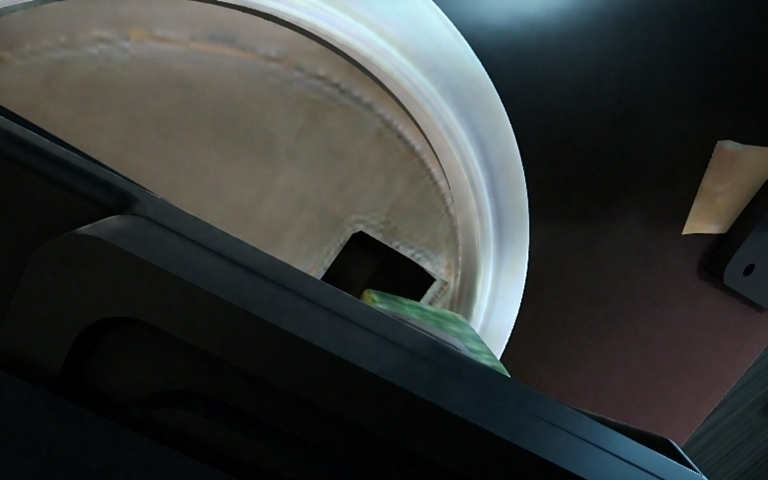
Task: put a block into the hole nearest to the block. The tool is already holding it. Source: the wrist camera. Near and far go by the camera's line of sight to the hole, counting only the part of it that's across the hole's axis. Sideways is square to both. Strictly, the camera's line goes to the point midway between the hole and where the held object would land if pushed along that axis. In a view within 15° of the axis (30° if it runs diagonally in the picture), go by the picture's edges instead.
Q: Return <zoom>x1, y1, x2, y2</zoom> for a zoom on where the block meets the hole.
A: <zoom>110, 70, 520, 480</zoom>
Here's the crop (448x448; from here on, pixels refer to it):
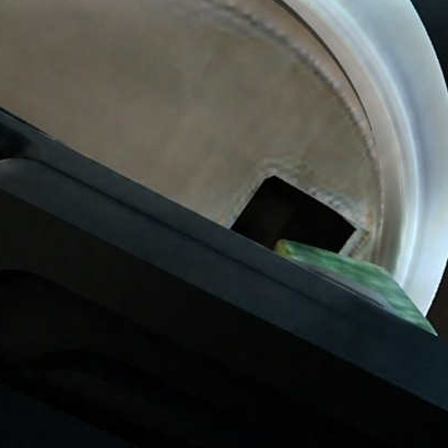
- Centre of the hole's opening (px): [280, 263]
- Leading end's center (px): [309, 304]
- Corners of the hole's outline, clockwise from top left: [269, 171], [373, 230], [289, 340], [179, 298]
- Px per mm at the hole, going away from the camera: 3.2
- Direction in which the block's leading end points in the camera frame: [-0.25, -0.35, 0.90]
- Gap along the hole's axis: 8.5 mm
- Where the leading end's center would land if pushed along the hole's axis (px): [296, 284]
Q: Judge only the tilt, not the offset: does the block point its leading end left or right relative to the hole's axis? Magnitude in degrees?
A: 3° right
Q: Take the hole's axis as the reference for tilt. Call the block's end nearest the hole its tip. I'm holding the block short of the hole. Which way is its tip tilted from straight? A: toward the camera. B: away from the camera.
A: B
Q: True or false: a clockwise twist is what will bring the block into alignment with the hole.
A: True
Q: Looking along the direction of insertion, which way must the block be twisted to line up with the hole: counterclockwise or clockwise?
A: clockwise
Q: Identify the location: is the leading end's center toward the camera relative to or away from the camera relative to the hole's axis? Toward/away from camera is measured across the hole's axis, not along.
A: Away
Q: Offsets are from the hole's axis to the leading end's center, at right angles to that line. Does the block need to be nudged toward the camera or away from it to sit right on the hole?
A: Toward it
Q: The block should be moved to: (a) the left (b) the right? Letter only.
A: a
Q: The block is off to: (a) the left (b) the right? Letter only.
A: b
